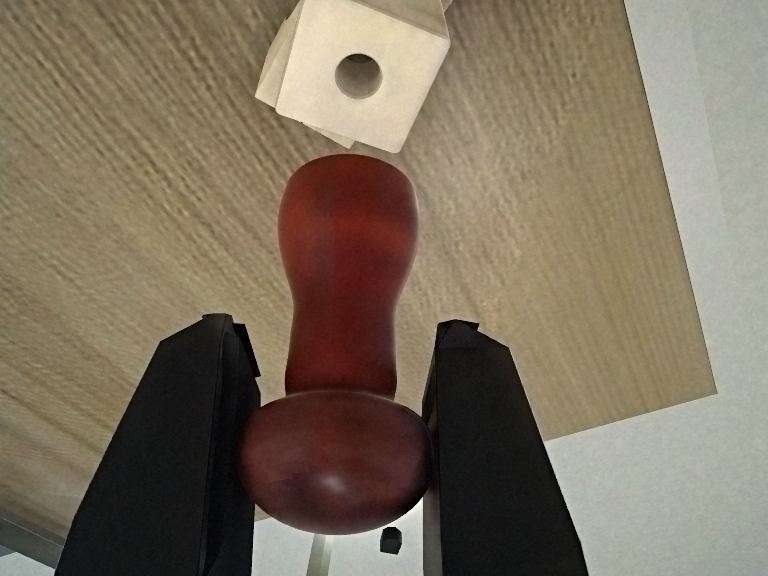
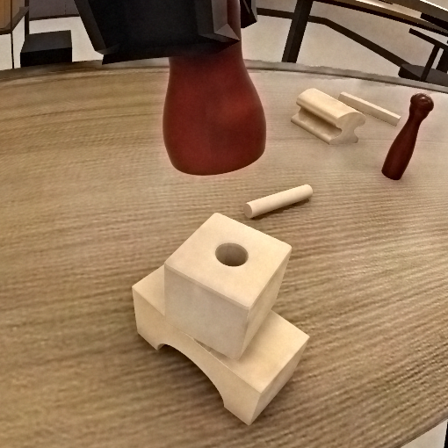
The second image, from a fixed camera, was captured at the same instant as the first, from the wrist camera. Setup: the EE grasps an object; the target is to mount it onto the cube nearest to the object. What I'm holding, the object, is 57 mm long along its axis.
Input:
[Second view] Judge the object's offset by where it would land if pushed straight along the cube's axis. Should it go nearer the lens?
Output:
Yes
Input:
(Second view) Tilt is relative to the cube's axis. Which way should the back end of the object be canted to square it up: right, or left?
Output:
It should be canted right.
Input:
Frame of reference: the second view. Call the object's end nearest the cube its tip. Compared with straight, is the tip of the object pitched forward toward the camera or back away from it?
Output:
The tip is pitched forward toward the camera.
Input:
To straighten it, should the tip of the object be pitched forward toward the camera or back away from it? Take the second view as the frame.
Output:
The tip should be pitched back away from the camera.
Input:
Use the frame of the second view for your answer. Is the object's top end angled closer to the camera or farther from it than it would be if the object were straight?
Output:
It's angled farther from the camera.
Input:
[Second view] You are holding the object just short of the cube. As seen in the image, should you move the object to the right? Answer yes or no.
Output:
Yes
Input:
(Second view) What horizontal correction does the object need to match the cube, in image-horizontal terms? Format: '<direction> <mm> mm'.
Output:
right 7.7 mm
